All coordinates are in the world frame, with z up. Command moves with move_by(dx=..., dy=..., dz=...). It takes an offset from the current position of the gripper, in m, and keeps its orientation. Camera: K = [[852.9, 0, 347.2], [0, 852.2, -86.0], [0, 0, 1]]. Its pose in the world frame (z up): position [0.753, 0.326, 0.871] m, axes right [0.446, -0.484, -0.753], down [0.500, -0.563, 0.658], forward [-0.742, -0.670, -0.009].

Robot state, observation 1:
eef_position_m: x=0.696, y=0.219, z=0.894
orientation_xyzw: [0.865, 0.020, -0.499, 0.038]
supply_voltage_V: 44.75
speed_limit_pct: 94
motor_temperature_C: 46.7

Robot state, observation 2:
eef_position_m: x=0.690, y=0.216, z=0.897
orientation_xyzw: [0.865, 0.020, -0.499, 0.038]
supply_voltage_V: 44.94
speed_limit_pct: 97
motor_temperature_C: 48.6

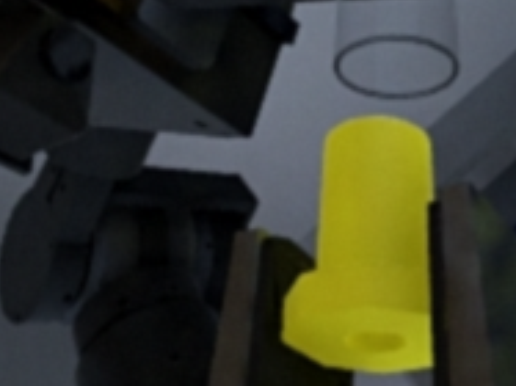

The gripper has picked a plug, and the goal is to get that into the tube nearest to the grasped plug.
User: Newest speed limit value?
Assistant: 97%
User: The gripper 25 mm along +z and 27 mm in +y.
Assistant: move_by(dx=0.000, dy=0.027, dz=0.025)
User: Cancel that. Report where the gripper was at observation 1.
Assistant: x=0.696, y=0.219, z=0.894
